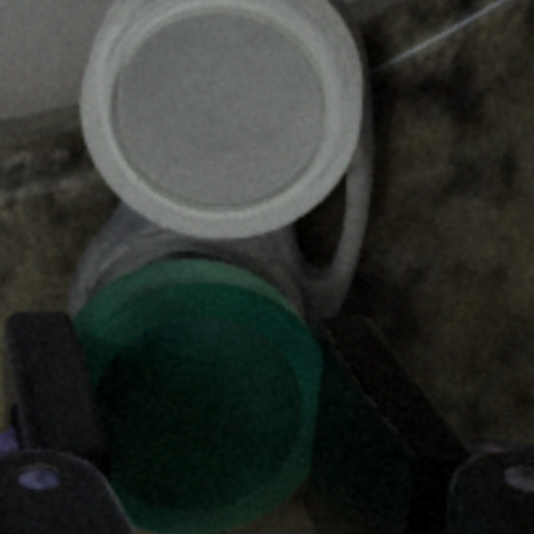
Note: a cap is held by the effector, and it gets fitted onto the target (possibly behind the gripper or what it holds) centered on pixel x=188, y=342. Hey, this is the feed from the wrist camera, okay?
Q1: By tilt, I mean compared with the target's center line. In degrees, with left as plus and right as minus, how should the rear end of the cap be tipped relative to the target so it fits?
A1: +15°
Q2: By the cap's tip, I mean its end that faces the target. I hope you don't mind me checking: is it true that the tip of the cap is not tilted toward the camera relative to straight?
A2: Yes
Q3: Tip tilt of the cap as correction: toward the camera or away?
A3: As correction, the tip should be tilted 11° toward the camera.
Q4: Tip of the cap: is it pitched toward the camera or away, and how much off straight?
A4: Away, 11°
